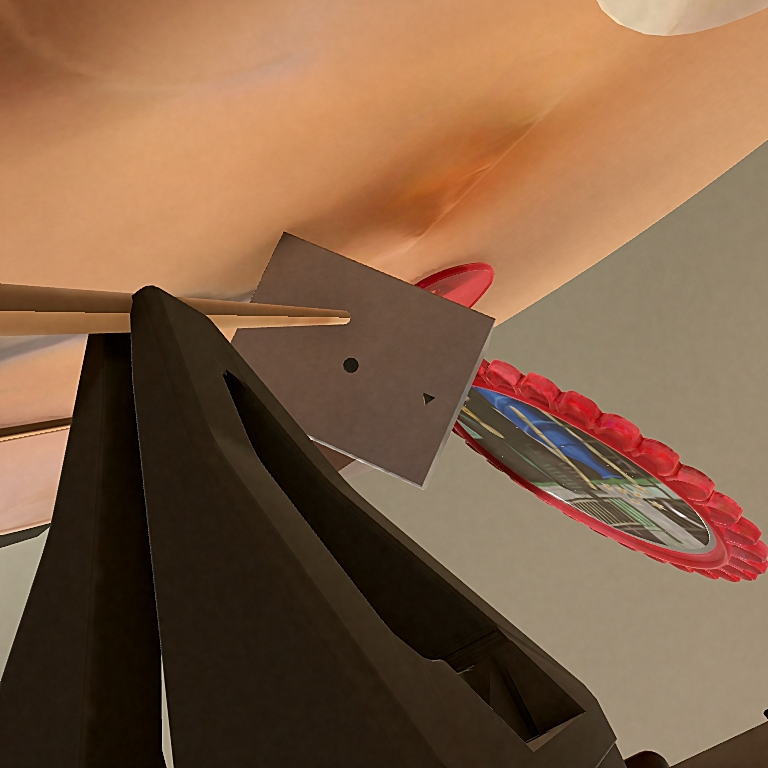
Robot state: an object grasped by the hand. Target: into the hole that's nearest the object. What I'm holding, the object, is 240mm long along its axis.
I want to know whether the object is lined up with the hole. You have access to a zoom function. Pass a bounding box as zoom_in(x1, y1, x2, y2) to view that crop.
zoom_in(250, 260, 400, 410)
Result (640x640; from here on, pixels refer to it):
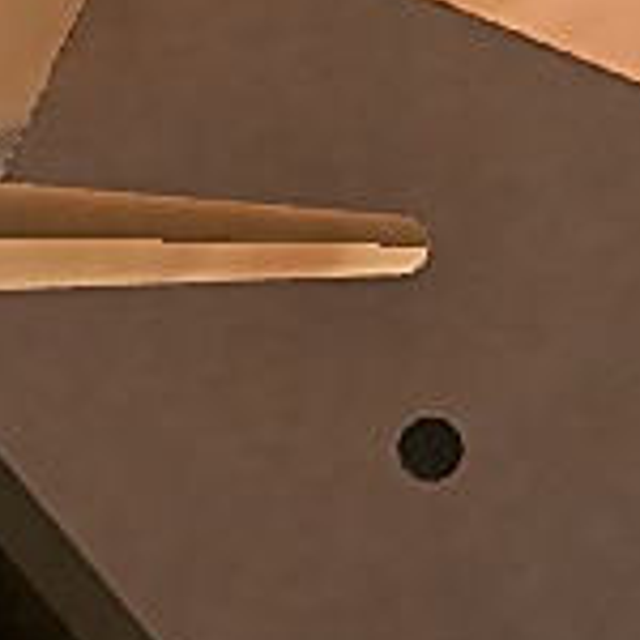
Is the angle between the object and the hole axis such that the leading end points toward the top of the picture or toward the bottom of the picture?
up
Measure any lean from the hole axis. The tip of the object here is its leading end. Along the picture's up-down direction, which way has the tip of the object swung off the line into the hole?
Upward
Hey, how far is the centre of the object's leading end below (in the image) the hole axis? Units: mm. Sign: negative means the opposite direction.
-8.1
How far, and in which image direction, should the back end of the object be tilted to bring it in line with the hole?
6° to the right
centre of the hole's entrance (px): [430, 449]
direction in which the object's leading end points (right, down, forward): [0.18, -0.08, 0.98]
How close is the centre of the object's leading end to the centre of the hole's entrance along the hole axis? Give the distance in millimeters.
Unclear when looking along the axis: about 13 to 39 mm. A side view would help.
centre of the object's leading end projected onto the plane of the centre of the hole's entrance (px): [454, 345]
